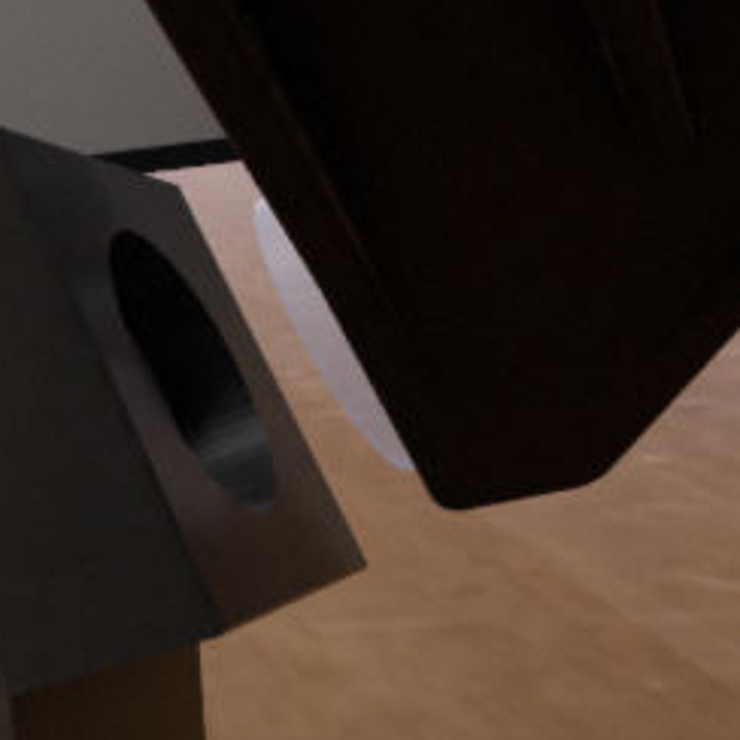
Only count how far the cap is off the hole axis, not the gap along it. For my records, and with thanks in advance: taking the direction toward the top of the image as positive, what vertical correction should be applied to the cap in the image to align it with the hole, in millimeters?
+1.9 mm

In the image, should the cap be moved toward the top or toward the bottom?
Top

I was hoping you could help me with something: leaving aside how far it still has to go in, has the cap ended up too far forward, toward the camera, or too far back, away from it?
back

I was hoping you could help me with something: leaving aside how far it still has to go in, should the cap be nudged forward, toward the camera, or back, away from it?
forward

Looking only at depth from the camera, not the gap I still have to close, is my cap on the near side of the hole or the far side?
It's on the far side.
